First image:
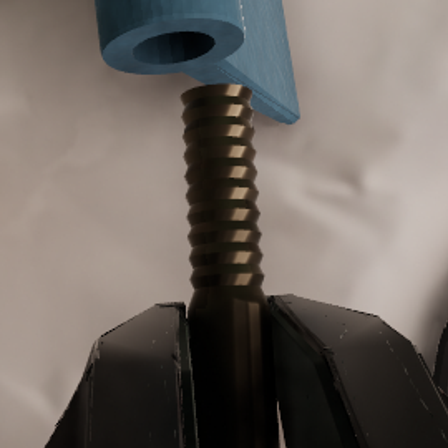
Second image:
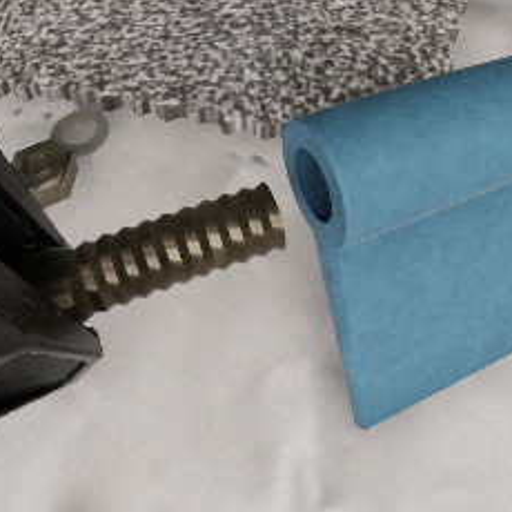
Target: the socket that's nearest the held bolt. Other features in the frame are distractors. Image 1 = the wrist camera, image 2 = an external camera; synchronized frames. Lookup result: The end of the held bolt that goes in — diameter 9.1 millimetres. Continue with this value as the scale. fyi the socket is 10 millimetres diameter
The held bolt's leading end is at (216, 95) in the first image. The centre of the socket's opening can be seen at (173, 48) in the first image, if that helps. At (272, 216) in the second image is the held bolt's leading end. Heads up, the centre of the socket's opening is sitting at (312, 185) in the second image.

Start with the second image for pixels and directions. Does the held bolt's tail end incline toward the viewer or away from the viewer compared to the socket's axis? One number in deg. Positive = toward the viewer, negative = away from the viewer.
-3

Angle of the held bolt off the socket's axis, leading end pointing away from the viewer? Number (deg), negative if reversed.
-3

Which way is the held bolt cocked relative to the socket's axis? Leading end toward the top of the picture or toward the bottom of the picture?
Down

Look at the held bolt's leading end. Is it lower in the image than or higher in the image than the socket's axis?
Lower

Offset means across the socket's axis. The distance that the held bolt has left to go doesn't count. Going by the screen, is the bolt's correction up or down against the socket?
The correction is up on the screen.

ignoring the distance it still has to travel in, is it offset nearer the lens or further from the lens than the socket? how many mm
nearer the lens, 4.5 mm

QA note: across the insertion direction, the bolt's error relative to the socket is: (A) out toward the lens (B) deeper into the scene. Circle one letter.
A
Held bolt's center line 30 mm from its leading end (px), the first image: (231, 359)
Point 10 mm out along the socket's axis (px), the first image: (184, 128)
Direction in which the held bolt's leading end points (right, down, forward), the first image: [-0.04, -0.98, 0.18]
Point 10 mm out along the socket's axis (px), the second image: (238, 213)
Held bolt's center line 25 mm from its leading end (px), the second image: (63, 288)
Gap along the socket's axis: 7.4 mm
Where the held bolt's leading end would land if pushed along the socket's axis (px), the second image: (329, 194)
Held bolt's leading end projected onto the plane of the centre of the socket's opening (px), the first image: (207, 35)
